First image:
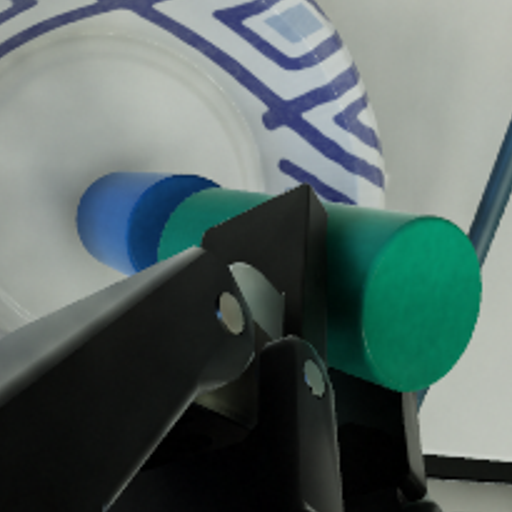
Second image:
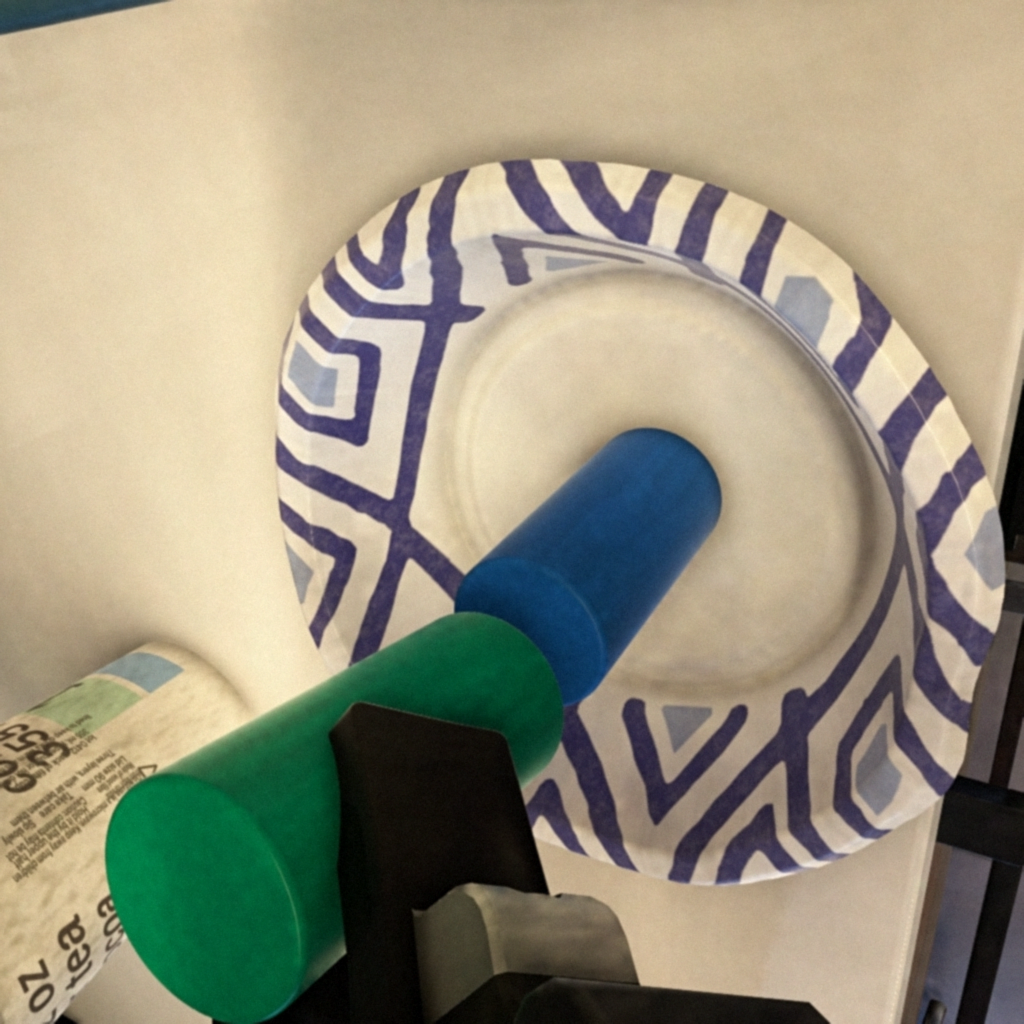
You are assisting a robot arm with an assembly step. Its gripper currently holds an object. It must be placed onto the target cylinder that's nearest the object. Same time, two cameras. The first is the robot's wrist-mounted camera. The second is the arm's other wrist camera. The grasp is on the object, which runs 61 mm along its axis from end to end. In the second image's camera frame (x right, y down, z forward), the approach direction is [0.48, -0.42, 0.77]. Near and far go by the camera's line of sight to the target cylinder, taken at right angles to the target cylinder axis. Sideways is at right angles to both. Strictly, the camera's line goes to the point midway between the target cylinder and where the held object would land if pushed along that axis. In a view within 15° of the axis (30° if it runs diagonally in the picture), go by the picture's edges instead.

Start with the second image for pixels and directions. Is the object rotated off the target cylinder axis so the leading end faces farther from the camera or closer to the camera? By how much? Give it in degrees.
Farther, 11 degrees
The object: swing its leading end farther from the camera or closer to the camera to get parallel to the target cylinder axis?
Closer
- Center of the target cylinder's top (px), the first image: [188, 237]
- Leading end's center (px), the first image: [213, 253]
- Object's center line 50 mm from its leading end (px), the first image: [378, 294]
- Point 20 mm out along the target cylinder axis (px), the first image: [219, 244]
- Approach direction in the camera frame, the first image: [-0.41, -0.14, 0.90]
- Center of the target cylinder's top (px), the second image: [525, 636]
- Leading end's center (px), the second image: [483, 698]
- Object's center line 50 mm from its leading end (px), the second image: [264, 855]
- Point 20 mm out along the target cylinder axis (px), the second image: [464, 703]
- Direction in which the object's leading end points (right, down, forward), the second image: [0.47, -0.20, 0.86]
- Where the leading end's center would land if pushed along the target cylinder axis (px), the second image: [536, 639]
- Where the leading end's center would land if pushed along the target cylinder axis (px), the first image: [186, 245]
